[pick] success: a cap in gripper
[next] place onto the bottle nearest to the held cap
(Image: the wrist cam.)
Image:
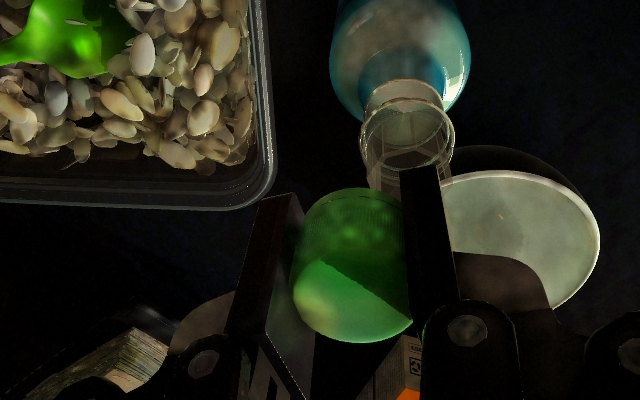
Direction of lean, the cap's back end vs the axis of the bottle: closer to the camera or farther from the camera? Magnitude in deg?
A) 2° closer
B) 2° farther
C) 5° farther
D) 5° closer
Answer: D
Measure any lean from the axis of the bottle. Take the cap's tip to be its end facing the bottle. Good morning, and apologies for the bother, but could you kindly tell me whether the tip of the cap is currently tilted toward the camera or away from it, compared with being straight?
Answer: Away
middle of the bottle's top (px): (409, 181)
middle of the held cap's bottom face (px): (359, 236)
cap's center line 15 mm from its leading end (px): (356, 285)
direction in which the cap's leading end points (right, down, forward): [0.10, -0.55, 0.83]
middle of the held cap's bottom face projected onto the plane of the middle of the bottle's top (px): (361, 179)
